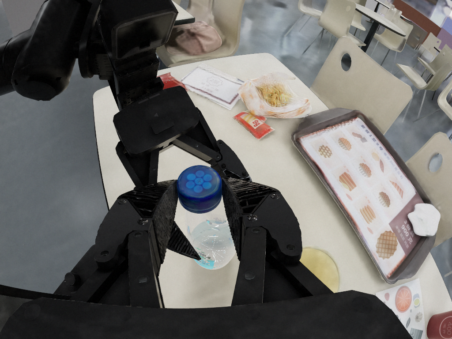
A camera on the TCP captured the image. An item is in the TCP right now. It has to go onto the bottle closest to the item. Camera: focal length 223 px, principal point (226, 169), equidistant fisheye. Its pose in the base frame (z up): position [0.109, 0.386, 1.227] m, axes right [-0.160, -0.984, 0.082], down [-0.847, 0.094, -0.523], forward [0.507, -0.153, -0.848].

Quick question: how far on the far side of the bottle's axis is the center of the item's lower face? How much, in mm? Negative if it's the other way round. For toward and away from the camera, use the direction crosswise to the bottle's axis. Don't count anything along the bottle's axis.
-0.6
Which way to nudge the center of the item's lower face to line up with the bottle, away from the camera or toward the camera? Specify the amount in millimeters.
0.6 mm away
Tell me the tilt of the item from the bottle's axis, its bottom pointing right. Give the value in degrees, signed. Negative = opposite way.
1.9
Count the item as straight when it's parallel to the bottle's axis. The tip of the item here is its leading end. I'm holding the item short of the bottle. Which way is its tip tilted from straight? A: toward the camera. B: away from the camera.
A
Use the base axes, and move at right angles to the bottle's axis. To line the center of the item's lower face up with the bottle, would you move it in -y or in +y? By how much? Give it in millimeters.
14.4 mm -y
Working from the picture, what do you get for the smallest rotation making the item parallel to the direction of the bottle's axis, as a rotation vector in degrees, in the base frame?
[0, -9, 0]
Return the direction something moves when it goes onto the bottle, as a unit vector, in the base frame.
[0.00, 0.00, -1.00]
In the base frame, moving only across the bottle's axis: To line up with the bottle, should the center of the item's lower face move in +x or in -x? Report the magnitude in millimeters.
1.9 mm -x
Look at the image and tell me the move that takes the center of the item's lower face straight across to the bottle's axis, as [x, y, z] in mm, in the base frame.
[-1.9, -14.4, 0.0]
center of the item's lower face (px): (200, 195)
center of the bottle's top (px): (219, 201)
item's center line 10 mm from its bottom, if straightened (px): (199, 188)
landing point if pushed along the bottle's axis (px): (200, 201)
